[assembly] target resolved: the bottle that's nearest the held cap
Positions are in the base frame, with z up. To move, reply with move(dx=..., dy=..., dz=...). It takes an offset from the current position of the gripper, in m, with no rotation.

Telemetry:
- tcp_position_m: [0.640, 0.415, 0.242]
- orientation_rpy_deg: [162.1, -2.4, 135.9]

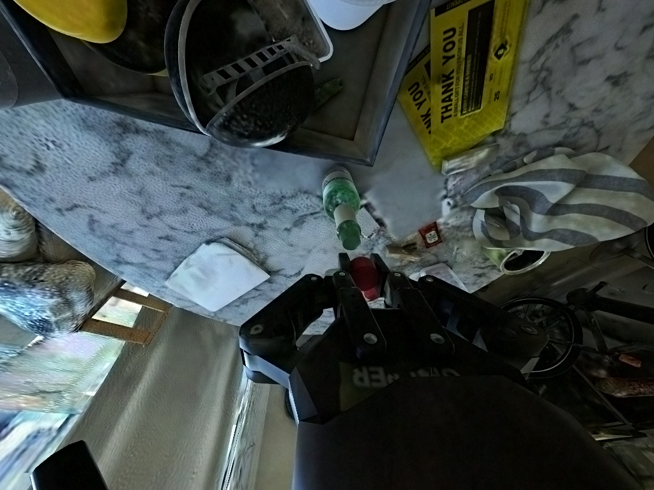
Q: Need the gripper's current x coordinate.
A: 0.640 m
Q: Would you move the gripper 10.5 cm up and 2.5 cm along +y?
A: move(dx=0.000, dy=0.025, dz=0.105)
